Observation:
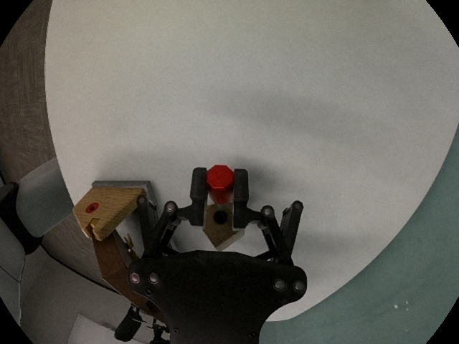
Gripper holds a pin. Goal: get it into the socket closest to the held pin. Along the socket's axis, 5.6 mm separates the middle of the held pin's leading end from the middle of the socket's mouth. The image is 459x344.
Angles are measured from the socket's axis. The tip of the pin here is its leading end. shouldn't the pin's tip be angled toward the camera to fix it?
yes

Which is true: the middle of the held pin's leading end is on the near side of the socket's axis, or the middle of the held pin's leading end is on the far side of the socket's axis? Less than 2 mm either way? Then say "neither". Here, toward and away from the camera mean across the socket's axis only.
far side

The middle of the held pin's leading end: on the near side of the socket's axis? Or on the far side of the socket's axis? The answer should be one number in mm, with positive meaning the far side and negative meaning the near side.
+8

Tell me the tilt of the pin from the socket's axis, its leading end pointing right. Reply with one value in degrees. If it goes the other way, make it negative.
-4

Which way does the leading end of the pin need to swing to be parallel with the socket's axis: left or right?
right
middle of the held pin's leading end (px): [221, 205]
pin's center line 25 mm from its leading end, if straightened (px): [217, 191]
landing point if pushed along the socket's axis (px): [222, 207]
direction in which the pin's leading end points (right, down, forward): [-0.02, 0.46, 0.89]
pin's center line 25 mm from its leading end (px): [221, 194]
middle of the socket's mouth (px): [220, 217]
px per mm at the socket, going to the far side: 1.1
